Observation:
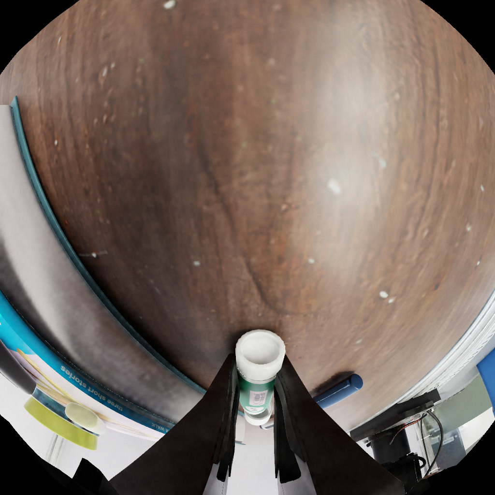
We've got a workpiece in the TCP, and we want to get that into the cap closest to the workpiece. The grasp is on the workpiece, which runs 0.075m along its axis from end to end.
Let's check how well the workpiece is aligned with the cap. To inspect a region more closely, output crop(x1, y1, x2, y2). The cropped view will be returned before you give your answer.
crop(200, 360, 300, 460)
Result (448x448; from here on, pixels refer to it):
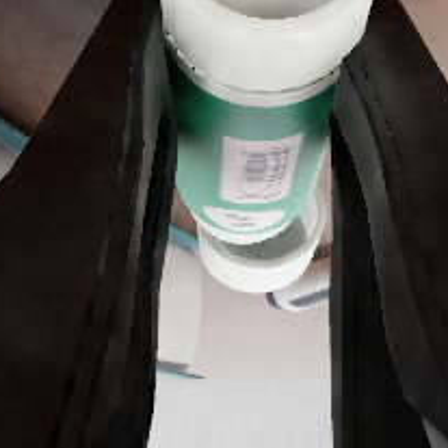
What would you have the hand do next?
Shift the workpiece 3.0 mm to the right. Then guide it straight in.
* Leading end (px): (242, 200)
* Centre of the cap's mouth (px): (261, 211)
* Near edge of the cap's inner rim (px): (255, 260)
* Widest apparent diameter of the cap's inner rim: 112 px
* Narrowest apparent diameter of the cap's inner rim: 95 px
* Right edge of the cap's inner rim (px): (317, 215)
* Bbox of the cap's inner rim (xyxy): [206, 164, 316, 259]
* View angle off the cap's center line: 16.6°
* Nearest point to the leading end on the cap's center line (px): (263, 203)
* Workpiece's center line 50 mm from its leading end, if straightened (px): (255, 67)
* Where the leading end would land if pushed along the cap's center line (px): (242, 208)
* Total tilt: 0.4°
